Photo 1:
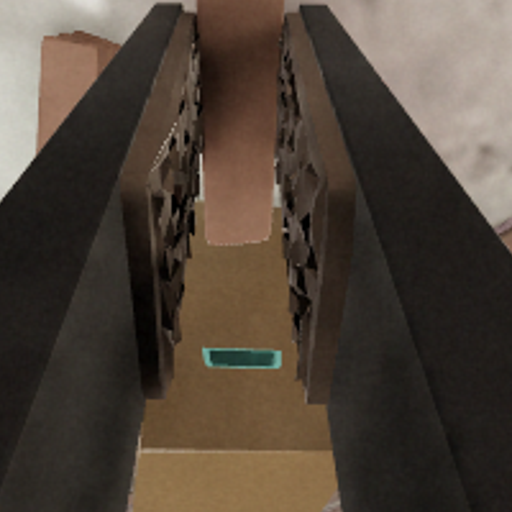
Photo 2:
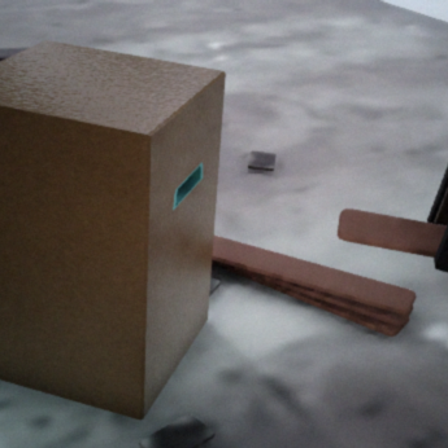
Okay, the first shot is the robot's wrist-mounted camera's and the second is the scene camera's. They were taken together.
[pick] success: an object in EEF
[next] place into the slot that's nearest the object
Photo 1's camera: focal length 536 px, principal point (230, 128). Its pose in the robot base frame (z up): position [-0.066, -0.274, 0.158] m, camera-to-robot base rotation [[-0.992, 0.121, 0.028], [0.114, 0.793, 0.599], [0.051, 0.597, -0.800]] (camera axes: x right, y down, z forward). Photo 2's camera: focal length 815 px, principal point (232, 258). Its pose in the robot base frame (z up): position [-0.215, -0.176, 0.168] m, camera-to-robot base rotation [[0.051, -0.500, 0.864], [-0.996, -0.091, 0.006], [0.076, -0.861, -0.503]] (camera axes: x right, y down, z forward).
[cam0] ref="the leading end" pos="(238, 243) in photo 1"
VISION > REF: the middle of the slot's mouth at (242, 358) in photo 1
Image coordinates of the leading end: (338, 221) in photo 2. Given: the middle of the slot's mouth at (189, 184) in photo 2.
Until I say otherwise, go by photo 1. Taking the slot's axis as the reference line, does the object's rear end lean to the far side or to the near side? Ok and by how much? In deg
0 degrees
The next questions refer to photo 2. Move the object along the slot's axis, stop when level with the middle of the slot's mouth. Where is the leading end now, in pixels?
(197, 191)
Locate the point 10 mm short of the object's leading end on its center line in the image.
(386, 230)
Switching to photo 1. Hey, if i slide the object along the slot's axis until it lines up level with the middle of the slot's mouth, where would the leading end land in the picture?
(215, 339)
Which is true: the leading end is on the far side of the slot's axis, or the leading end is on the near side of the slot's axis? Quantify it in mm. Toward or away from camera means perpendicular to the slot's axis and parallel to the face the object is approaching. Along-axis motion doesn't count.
Far side, 2.3 mm
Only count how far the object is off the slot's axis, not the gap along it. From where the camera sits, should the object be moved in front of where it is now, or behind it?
in front
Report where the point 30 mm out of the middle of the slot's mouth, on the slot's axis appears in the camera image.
(269, 269)
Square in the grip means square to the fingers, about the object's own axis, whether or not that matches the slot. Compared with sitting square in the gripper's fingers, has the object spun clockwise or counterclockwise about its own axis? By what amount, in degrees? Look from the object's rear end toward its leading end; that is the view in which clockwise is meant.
Counterclockwise, 9 degrees
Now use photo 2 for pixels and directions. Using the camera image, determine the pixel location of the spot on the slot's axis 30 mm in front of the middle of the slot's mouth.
(327, 213)
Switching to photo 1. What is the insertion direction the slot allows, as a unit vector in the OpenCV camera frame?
[-0.15, 0.80, 0.58]
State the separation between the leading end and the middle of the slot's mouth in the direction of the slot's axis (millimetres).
31.7 mm
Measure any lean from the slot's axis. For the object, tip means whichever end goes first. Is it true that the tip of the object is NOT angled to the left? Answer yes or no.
yes
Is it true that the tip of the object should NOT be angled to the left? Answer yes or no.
no
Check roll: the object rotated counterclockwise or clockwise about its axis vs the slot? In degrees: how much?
Counterclockwise, 4 degrees
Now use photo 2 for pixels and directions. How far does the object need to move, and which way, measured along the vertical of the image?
1.1 mm toward the top
